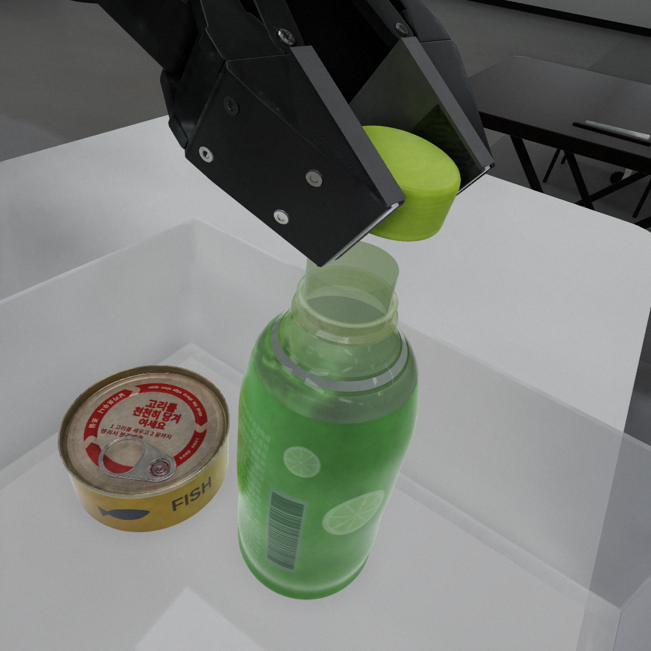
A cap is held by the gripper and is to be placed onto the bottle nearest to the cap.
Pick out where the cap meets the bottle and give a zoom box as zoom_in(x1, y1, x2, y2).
zoom_in(210, 80, 500, 370)
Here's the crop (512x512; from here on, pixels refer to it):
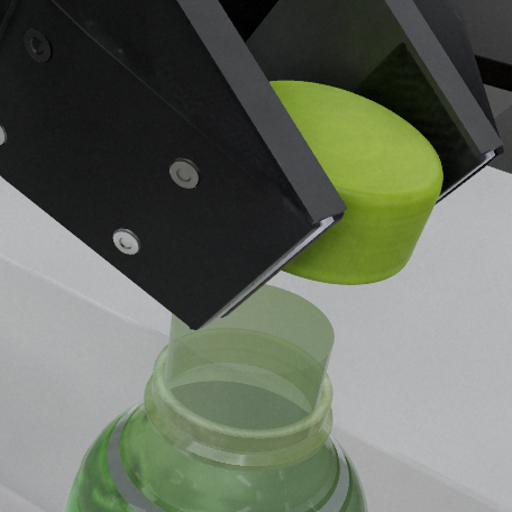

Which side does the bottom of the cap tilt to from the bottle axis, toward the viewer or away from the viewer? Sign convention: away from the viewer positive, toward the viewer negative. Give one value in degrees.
5

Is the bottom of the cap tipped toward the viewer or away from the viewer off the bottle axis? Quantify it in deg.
5° away

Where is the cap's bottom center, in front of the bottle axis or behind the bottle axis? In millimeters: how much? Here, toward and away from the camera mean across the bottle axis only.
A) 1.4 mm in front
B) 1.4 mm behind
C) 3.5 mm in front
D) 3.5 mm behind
C

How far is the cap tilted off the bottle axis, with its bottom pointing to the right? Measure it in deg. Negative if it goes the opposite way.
-8

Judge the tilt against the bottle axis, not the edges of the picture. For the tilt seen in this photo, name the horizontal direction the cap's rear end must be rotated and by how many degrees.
Left, 8°

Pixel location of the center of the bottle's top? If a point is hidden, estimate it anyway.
(253, 324)

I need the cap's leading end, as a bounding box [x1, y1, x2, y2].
[202, 153, 412, 285]

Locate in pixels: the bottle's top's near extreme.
(242, 371)

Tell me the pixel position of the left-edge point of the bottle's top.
(171, 308)

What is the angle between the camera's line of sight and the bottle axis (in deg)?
57

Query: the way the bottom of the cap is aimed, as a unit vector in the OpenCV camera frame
[-0.24, 0.66, 0.71]

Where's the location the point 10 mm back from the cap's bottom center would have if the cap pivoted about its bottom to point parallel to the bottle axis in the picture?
(323, 144)

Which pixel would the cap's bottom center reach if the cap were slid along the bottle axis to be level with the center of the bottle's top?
(282, 342)

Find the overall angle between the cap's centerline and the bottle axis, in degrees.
10
